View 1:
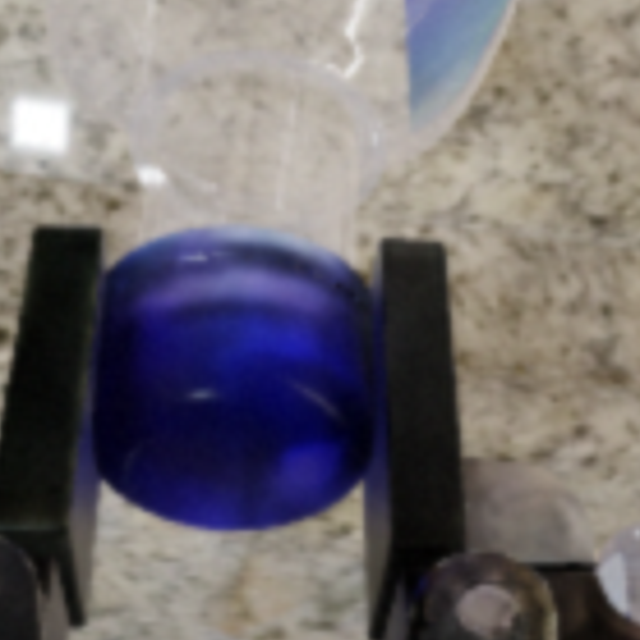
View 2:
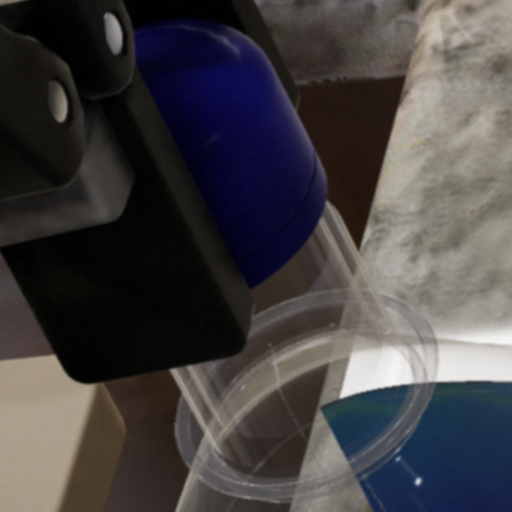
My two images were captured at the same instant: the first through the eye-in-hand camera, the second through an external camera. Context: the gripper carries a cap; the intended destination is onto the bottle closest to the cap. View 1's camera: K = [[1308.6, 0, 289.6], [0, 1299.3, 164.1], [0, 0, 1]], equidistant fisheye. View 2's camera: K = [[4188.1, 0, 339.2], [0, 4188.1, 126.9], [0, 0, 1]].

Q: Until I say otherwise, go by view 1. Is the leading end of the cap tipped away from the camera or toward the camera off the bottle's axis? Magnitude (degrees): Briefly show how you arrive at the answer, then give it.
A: If it were straight, the cap would be seen about 53° from end-on
It's seen about 52° from end-on
Its tail end leans 53 - 52 = 1° toward the camera, so its leading end points away from the camera
Answer: 1° away

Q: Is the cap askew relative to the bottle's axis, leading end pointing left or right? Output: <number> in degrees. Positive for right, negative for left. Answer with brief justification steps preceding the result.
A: Leading end at (234, 316)
20 mm back along its center line: (229, 473)
If it were straight, that would be at (218, 473)
The difference has a component of 11.0 px right
At about 10.08 px/mm, that's 11.0 / 10.08 = 1.1 mm
Its tail end leans asin(1.1 / 20) = 3° that way, so its leading end points left
Answer: -3

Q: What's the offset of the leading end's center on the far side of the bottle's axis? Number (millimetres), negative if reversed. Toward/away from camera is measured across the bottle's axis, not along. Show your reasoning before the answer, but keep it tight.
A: View 1: leading end at (234, 316), bottle at (243, 278)
View 2: leading end at (199, 227), bottle at (240, 265)
Let g be the gap along the axis, d the offset away from view 1's camera, and s the offset to the right in view 1
s ≈ -0.5 mm
In view 1 it looks 4.3 mm out along the axis: 0.78 g + 0.63 d = 4.3
In view 2 it looks 5.9 mm out along the axis: 0.78 g - 0.3 d + 0.55 s = 5.9
Solving: g = 7.1 mm, d = -2.0 mm
Answer: -2.0
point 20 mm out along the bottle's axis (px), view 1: (228, 425)
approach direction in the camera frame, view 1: [0.06, -0.71, 0.70]
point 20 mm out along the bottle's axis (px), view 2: (176, 139)
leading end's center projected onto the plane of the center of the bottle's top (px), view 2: (223, 271)
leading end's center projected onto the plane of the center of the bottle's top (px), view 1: (240, 266)

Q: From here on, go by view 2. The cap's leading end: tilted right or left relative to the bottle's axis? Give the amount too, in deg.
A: 1° left
